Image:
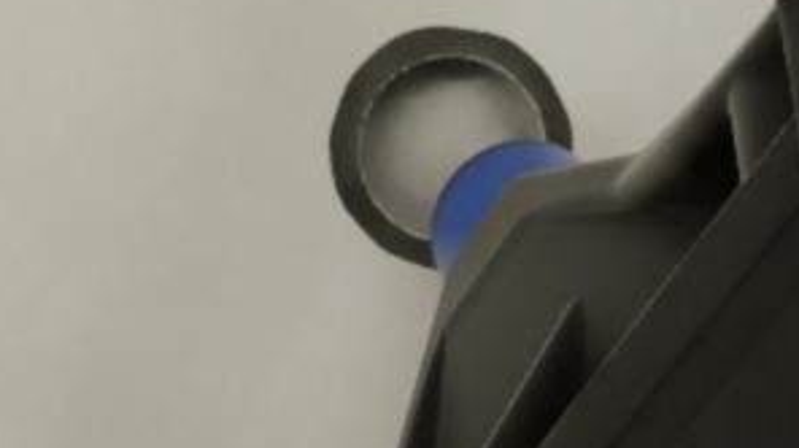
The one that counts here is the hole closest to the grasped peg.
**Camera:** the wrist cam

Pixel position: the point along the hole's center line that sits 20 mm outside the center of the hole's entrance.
[453, 149]
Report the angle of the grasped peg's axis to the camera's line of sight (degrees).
20.5 deg
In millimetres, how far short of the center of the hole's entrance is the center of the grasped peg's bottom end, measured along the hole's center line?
Unclear from nearly end-on: roughly 0 to 14 mm. A side view would help.
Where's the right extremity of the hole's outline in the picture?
[547, 148]
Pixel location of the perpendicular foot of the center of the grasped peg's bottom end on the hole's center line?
[452, 148]
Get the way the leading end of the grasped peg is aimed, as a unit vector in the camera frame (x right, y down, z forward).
[-0.30, -0.14, 0.94]
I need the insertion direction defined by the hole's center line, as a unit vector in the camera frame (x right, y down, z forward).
[-0.10, 0.09, 0.99]
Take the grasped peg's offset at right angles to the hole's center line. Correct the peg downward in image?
No
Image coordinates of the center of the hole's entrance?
[452, 148]
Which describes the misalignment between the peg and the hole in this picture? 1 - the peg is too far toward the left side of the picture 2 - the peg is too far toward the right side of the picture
2
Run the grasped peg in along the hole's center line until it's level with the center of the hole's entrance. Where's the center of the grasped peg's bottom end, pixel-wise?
[517, 224]
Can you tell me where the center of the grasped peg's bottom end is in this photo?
[519, 227]
